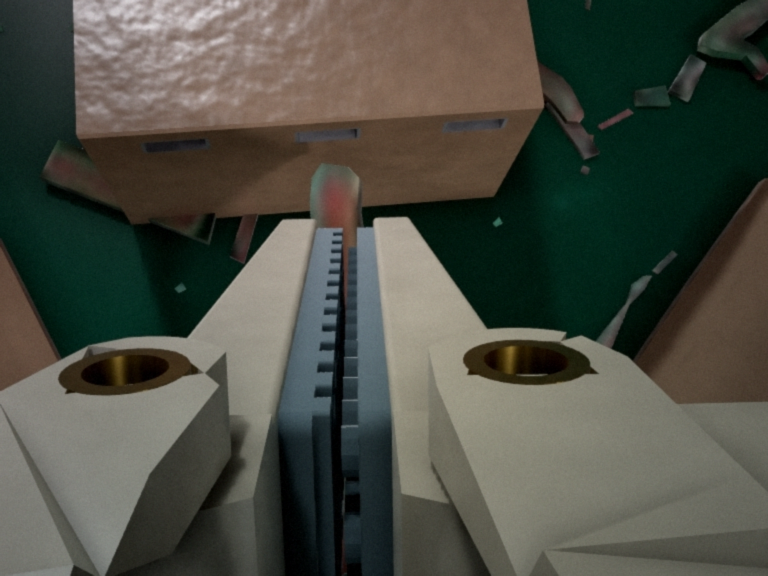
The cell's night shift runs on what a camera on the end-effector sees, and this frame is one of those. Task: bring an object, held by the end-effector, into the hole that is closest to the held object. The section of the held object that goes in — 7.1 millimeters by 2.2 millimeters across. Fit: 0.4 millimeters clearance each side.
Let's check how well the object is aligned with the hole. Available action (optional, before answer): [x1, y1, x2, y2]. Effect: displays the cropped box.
[250, 70, 410, 230]
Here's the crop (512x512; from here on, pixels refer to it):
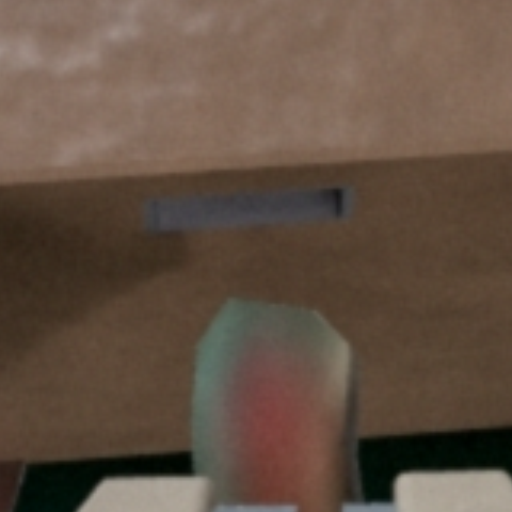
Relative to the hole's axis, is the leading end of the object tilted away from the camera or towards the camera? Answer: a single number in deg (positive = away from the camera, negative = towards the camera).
-1
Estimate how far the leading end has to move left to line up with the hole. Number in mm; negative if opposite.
0.3
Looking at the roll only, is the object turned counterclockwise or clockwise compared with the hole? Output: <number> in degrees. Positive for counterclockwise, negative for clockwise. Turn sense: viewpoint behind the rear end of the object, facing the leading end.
17
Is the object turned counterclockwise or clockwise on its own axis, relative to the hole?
counterclockwise
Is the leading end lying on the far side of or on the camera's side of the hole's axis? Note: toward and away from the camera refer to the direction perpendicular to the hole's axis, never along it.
camera's side
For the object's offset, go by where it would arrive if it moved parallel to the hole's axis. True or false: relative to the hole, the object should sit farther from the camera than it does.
True
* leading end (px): [265, 300]
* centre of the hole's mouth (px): [249, 209]
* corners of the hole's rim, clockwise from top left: [154, 200], [344, 187], [340, 218], [155, 231]
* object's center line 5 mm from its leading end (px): [274, 415]
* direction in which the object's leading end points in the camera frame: [-0.09, -0.97, 0.23]
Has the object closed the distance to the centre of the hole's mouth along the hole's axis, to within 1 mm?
no
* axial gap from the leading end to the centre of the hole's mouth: 5.3 mm
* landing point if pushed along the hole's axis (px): [253, 181]
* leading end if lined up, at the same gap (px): [260, 325]
